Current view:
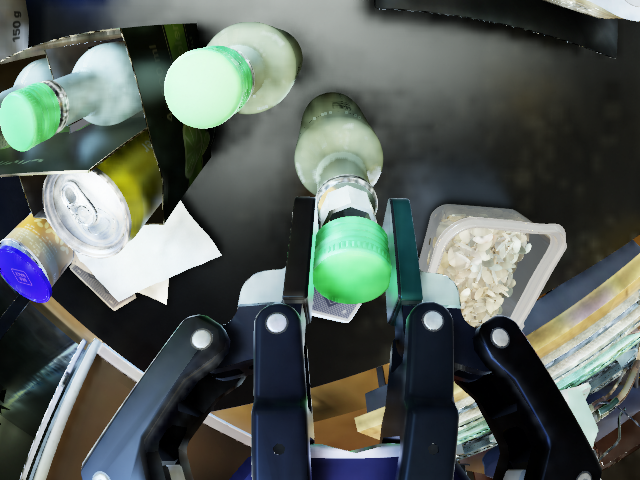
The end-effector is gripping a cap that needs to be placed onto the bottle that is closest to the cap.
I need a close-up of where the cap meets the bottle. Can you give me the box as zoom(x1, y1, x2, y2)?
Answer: zoom(290, 190, 420, 320)
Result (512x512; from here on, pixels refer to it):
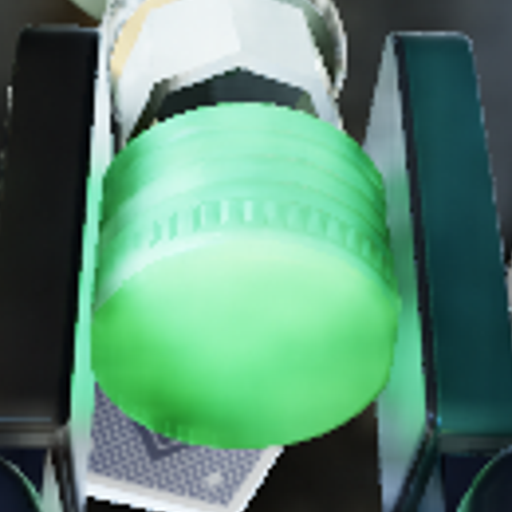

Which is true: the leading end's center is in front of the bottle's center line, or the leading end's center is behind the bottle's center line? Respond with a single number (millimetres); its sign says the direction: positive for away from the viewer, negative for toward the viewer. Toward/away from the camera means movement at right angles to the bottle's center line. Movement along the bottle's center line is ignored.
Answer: 1.8

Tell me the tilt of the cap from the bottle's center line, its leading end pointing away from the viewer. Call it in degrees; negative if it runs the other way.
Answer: -5

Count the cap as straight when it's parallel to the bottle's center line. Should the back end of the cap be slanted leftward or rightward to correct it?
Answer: It should be slanted rightward.
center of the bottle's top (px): [235, 152]
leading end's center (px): [240, 211]
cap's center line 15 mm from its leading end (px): [245, 338]
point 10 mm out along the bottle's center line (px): [245, 217]
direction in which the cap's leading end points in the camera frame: [0.04, -0.65, 0.76]
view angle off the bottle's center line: 33°

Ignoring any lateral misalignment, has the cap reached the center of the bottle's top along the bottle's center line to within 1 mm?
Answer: no
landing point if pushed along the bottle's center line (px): [234, 169]
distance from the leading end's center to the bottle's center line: 1.9 mm
